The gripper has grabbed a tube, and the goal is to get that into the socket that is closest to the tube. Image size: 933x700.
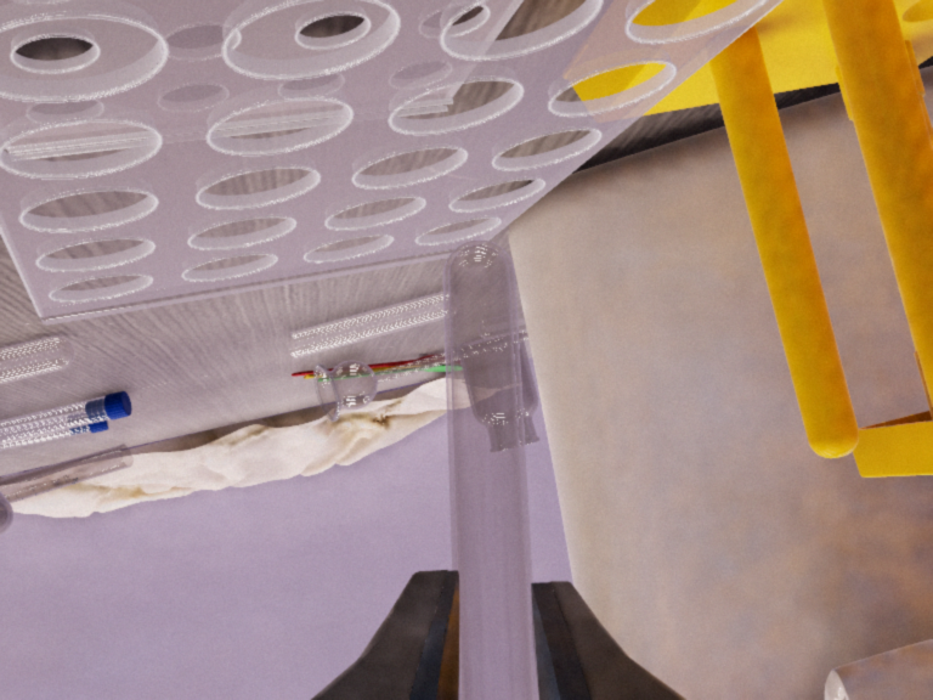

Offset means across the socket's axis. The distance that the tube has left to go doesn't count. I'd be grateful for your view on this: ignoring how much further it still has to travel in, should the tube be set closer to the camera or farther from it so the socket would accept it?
farther

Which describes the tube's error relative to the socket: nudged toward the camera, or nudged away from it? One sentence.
It's nudged toward the camera.

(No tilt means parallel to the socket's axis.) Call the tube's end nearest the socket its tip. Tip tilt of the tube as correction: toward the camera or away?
As correction, the tip should be tilted 13° toward the camera.

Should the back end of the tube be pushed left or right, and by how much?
Right, 10°

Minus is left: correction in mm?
-2.6 mm
